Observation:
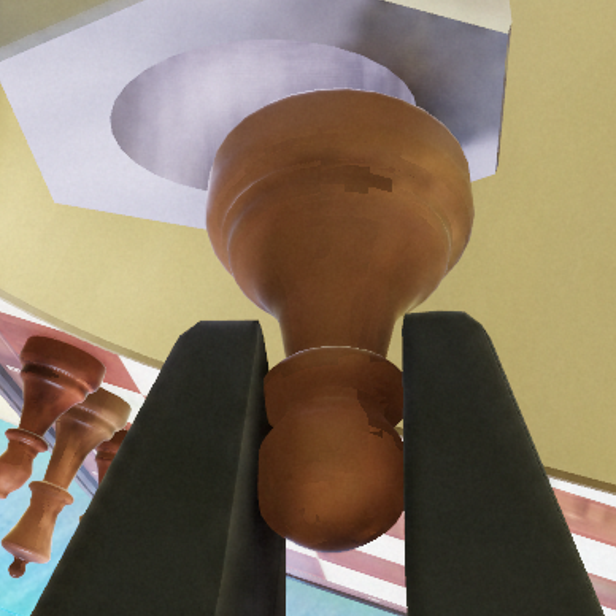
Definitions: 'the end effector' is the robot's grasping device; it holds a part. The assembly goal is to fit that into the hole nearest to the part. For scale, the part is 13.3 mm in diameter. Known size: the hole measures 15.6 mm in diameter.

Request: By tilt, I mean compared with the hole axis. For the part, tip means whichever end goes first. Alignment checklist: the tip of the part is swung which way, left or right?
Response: right

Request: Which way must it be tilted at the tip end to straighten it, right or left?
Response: left

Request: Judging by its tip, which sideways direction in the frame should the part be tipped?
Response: Left

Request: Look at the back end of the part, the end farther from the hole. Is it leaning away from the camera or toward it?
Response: Toward it

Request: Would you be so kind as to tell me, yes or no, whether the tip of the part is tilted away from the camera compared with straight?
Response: Yes

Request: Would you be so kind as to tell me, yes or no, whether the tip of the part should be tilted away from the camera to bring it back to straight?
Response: No

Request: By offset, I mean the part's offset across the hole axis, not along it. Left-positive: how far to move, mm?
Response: 3.7 mm

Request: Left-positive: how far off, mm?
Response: -3.7 mm
